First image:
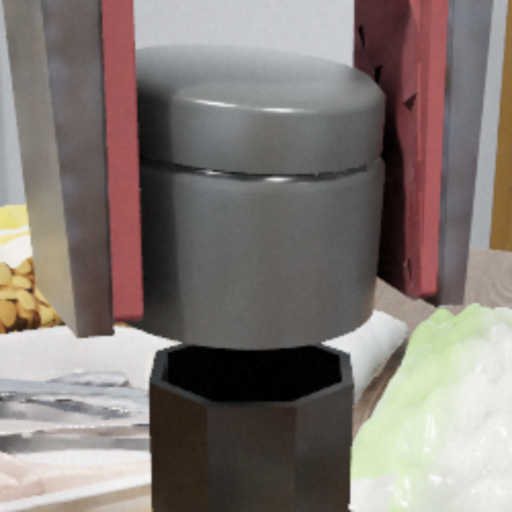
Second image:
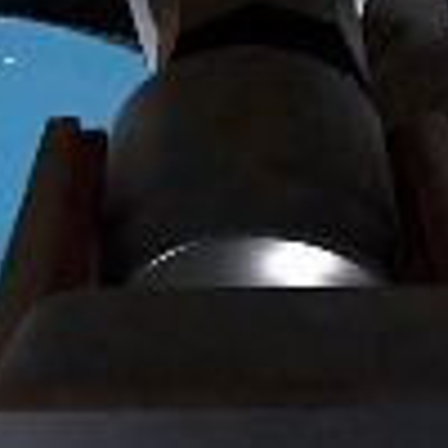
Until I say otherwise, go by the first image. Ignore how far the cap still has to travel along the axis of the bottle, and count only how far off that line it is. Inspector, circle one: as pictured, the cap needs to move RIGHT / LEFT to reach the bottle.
Right

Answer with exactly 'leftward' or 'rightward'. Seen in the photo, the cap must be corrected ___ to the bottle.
rightward

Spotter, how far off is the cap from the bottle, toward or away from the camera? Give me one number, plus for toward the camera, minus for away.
+2.6 mm

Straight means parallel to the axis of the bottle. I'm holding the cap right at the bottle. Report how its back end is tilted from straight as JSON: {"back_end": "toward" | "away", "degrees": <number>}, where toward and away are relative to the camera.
{"back_end": "toward", "degrees": 2}

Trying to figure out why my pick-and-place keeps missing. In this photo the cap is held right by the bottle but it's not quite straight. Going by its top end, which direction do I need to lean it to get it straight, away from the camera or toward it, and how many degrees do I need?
Away from the camera, 2°

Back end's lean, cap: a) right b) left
a
